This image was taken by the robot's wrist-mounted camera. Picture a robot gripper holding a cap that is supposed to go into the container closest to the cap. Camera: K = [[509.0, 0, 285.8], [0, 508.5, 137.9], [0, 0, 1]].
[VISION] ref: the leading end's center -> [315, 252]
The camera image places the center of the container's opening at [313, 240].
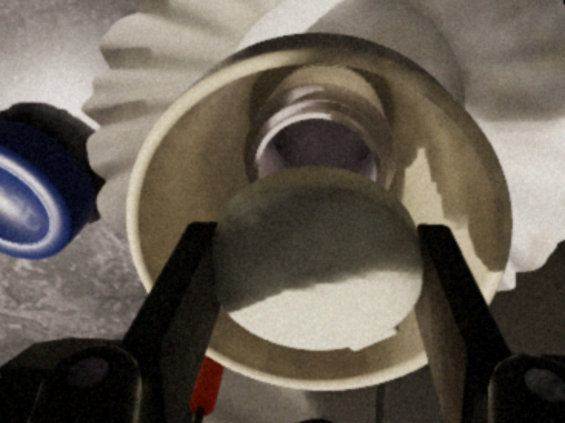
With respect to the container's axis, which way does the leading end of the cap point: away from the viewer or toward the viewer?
Toward
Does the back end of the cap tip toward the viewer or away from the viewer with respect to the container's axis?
Away
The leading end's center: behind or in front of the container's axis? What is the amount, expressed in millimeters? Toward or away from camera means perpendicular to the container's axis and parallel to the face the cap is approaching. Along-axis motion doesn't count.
In front, 0.3 mm
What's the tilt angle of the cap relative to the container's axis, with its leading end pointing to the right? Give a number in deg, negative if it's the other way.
0
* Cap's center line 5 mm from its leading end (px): [315, 269]
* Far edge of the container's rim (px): [309, 381]
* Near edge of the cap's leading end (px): [318, 165]
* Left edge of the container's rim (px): [137, 232]
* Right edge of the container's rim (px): [496, 247]
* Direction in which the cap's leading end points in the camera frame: [0.06, -0.48, 0.88]
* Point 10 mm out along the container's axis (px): [312, 265]
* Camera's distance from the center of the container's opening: 11.5 cm
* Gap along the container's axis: 5.5 mm
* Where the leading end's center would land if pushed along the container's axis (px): [315, 239]
